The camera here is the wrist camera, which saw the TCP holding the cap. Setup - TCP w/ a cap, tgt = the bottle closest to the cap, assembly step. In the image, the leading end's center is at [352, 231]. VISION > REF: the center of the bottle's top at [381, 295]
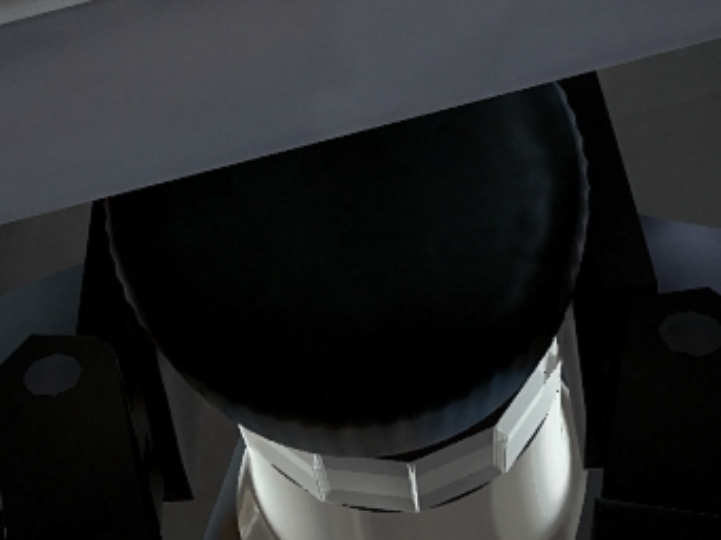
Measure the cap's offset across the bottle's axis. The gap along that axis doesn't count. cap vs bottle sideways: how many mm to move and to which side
2 mm, right
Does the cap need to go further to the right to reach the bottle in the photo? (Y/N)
Y
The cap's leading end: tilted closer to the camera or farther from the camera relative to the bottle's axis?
farther
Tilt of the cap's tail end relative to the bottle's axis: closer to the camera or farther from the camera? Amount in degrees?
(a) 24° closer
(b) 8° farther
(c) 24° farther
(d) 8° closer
d
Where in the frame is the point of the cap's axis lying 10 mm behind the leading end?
[345, 197]
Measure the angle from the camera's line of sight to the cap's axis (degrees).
17
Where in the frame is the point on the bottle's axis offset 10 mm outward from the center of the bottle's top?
[375, 253]
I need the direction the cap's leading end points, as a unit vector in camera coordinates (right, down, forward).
[0.15, 0.39, 0.91]
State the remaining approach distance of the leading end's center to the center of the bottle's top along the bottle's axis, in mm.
9 mm
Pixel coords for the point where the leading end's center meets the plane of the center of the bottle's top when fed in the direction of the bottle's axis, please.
[359, 271]
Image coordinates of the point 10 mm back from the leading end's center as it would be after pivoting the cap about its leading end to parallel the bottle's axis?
[344, 183]
